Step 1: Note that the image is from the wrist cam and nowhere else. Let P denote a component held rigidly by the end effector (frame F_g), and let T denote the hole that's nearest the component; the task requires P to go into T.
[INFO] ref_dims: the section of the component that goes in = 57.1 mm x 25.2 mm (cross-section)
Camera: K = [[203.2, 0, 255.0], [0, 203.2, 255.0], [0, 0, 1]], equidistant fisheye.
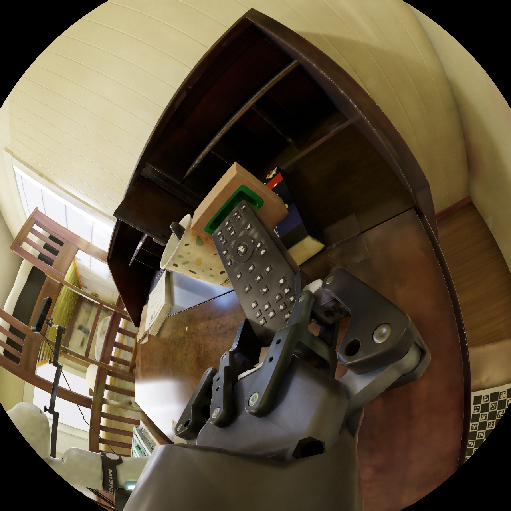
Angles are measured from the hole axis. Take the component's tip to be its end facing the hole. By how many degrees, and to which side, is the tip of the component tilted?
18° to the left

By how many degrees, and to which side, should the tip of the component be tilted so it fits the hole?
18° to the right

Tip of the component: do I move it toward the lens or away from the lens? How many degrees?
Away from the lens, 9°

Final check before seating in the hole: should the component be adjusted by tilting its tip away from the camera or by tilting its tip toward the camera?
It should be adjusted by tilting its tip 9° away from the camera.

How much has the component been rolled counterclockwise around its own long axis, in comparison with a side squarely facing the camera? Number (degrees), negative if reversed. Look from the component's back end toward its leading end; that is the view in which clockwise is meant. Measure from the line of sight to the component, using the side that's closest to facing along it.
26

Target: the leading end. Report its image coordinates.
x=233, y=220

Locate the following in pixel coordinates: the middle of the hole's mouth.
x=233, y=215

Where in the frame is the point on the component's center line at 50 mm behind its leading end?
x=251, y=253

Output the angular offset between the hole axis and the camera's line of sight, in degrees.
32 deg

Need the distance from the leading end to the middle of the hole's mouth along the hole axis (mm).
10 mm

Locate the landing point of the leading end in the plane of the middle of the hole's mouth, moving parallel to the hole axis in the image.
x=233, y=215
